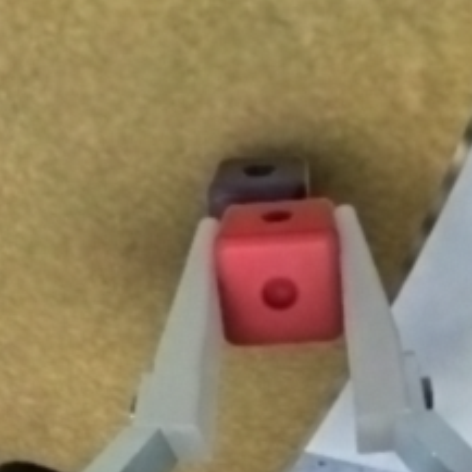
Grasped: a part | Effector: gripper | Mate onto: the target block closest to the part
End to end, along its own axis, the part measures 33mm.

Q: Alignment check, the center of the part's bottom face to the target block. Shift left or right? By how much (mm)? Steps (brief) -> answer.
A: Leading end at (283,249), target block at (258,234)
Gap along the axis ≈ 15.8 mm
Pushed straight on, it lands at (285,227)
Its miss has a component of 25.5 px right
Scale that way ≈ 2.95 px/mm
Offset = 25.5 / 2.95 = 8.6 mm
=> Left, 8.6 mm
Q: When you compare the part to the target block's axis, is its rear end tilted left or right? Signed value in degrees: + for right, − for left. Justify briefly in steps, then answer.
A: Leading end at (283,249)
30 mm back along its center line: (280,289)
If it were straight, that would be at (278,301)
The difference has a component of 0.1 px right
At about 3.73 px/mm, that's 0.1 / 3.73 = 0.0 mm
Its rear end leans asin(0.0 / 30) = 0° that way
=> 0
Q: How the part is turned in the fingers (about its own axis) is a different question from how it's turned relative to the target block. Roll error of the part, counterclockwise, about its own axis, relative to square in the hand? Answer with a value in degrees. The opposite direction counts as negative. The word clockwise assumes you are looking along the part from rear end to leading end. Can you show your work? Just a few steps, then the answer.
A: Across its leading end, its midline runs from (231,252) to (334,245)
Square in the fingers, that would run from (231,254) to (334,244)
So it's rolled about 1° clockwise
=> -1
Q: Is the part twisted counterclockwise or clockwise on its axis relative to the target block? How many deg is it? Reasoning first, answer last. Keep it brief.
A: Across its leading end, its midline runs from (231,252) to (334,245)
Matched to the target block, that would run from (231,251) to (334,247)
So it's rolled about 2° counterclockwise
=> Counterclockwise, 2°
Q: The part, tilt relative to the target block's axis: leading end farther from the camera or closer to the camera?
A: Farther
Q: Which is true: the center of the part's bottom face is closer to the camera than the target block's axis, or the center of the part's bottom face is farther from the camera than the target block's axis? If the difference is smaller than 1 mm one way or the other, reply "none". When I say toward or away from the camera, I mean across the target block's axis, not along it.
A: Closer
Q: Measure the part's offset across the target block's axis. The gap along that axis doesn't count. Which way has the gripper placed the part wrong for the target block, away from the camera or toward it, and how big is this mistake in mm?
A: Toward the camera, 3.8 mm.
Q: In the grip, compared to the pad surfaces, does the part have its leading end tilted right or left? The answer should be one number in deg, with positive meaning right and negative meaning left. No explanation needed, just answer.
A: 0
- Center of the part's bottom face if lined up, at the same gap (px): (254,256)
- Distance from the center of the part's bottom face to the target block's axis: 9.4 mm
